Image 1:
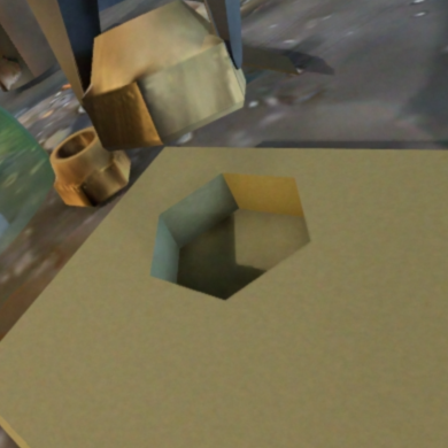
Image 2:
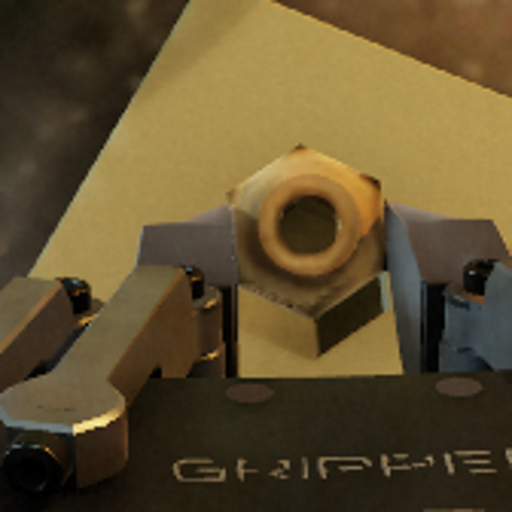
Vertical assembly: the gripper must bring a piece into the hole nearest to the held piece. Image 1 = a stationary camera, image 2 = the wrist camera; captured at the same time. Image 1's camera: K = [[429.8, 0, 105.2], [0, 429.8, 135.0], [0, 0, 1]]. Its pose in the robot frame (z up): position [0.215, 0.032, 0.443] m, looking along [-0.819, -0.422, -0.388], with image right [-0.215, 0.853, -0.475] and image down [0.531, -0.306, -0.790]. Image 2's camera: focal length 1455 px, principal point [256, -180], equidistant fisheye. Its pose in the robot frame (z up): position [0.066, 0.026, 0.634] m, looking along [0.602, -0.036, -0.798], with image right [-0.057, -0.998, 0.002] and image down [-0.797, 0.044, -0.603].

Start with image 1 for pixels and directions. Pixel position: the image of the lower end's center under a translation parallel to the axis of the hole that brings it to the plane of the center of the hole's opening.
[227, 216]
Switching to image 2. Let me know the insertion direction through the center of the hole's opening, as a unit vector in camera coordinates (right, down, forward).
[0.00, 0.60, 0.80]
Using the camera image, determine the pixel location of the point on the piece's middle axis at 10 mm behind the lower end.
[307, 230]
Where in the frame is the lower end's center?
[304, 237]
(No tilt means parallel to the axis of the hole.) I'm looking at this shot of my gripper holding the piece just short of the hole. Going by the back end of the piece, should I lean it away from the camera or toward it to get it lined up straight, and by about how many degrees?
Away from the camera, 14.3°
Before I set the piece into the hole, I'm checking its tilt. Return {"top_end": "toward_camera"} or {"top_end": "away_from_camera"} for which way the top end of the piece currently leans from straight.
{"top_end": "toward_camera"}
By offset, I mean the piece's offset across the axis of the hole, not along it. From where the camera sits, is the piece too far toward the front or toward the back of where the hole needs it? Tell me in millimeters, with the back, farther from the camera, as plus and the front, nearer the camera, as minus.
-2.4 mm
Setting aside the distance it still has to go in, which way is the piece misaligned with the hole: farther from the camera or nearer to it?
Nearer
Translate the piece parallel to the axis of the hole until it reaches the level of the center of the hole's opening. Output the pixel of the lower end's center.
[300, 283]
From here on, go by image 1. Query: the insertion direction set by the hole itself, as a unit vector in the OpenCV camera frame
[0.48, 0.79, 0.39]
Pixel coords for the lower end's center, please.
[178, 119]
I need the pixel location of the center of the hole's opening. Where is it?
[223, 225]
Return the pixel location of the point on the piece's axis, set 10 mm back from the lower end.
[156, 65]
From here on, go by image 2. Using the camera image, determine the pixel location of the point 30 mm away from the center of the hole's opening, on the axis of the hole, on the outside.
[310, 210]
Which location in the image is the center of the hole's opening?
[304, 271]
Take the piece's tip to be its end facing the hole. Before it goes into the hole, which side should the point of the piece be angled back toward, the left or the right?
It should be angled back toward the right.
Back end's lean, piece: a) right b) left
a
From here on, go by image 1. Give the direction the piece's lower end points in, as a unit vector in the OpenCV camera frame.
[0.40, 0.90, 0.18]
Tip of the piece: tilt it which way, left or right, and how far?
4.7° to the right
